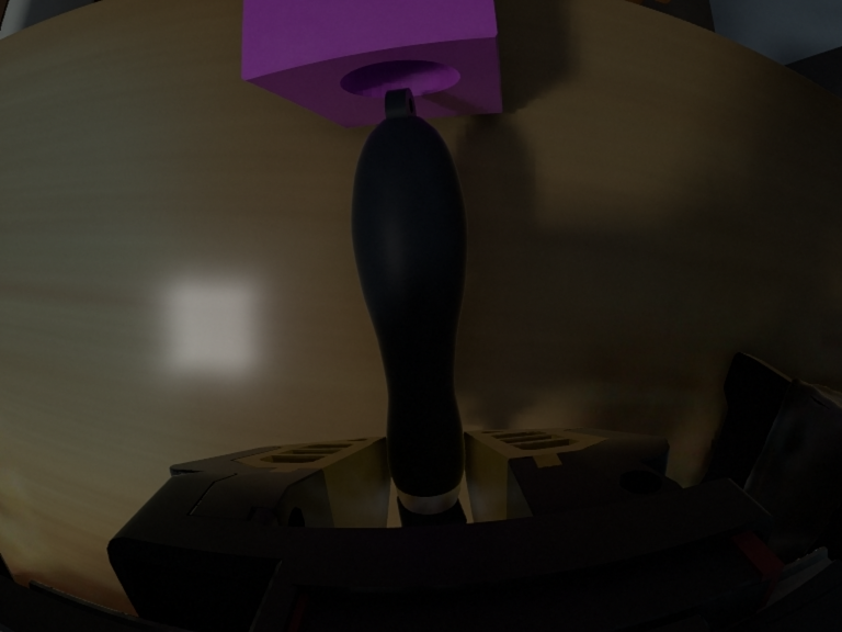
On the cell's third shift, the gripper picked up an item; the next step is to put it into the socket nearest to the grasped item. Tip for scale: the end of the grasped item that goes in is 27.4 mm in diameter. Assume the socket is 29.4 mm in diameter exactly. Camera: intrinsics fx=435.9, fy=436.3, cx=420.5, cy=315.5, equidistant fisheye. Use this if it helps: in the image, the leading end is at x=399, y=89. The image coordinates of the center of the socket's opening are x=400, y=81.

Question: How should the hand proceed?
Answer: It's lined up and straight, so push it straight in.
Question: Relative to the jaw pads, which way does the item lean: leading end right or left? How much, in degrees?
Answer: 0 degrees
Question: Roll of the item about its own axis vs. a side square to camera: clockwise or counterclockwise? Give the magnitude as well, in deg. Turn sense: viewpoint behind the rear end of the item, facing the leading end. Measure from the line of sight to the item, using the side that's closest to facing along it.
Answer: Counterclockwise, 13 degrees
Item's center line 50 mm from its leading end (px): x=414, y=290
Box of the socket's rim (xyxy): [340, 60, 460, 97]
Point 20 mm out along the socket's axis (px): x=404, y=158
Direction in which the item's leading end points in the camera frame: [-0.07, -0.97, -0.23]
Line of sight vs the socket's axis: 71 degrees
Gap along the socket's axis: 2.4 mm
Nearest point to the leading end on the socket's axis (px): x=400, y=90
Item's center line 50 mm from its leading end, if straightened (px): x=412, y=291
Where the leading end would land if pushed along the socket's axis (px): x=399, y=80
